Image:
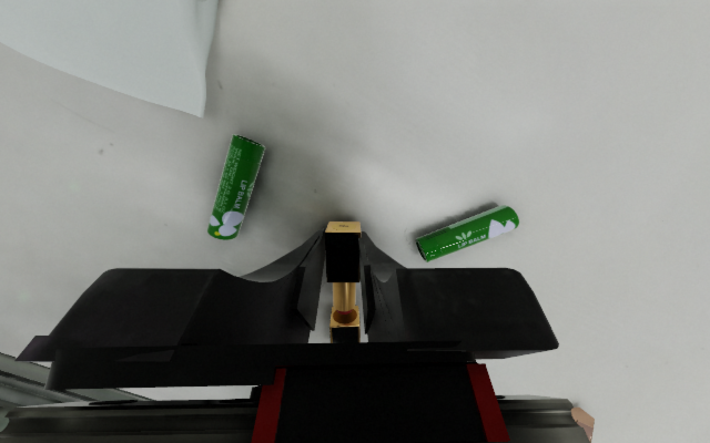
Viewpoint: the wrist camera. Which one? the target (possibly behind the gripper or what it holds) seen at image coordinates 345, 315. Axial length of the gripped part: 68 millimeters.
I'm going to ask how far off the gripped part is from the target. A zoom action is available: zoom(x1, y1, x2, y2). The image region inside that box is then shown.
zoom(270, 210, 400, 340)
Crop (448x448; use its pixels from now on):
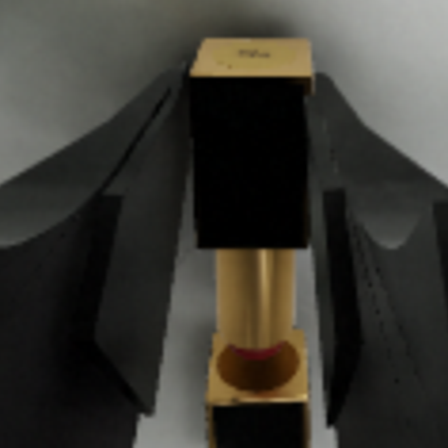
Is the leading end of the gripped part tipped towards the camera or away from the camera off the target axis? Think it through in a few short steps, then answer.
Leading end at (255, 341)
50 mm back along its center line: (254, 139)
If it were straight, that would be at (248, 135)
The difference has a component of 3.7 px towards the camera
At about 1.95 px/mm, that's 3.7 / 1.95 = 1.9 mm
Its tail end leans asin(1.9 / 50) = 2° that way, so its leading end points away from the camera
Answer: Away
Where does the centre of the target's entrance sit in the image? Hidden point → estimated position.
(258, 361)
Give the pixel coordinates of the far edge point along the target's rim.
(257, 334)
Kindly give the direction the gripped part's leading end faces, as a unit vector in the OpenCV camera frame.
[-0.01, 0.95, 0.30]
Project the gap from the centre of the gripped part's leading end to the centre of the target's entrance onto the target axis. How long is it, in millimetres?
7.9 mm
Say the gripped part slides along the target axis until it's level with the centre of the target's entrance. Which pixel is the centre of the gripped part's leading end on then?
(257, 371)
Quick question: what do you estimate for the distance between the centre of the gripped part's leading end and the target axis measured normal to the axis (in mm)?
3.1 mm
